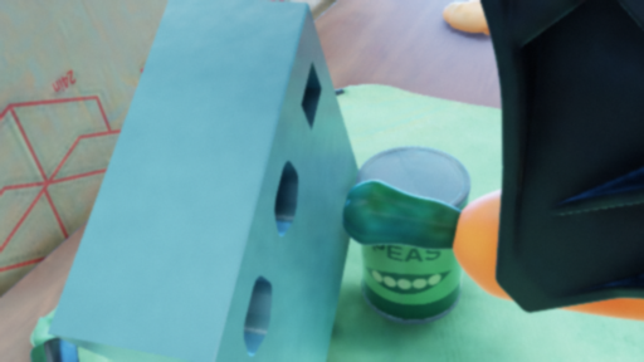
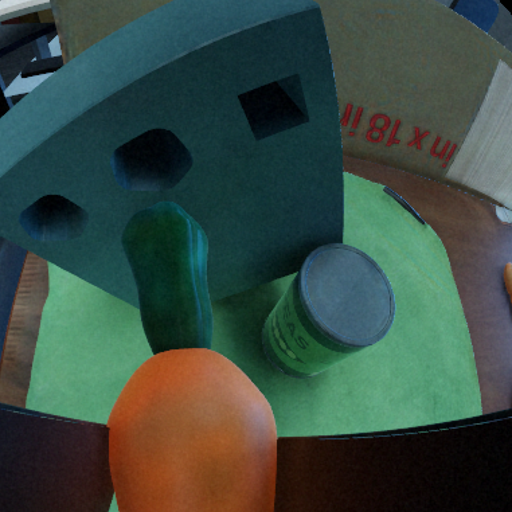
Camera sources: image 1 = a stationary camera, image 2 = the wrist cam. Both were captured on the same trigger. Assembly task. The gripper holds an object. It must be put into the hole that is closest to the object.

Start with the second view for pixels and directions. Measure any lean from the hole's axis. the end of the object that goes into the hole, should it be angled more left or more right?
left
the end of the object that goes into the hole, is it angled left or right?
right
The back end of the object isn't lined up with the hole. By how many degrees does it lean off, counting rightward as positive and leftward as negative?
-2°
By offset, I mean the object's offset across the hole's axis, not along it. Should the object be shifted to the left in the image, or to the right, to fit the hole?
It should be shifted to the right.
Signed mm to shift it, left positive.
-0.8 mm
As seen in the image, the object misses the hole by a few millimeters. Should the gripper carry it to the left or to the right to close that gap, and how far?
To the right, 0.8 mm
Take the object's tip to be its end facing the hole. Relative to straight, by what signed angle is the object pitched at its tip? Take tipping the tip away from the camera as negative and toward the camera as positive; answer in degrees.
+4°
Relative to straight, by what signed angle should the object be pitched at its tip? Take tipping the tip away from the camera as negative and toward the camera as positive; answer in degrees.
-4°
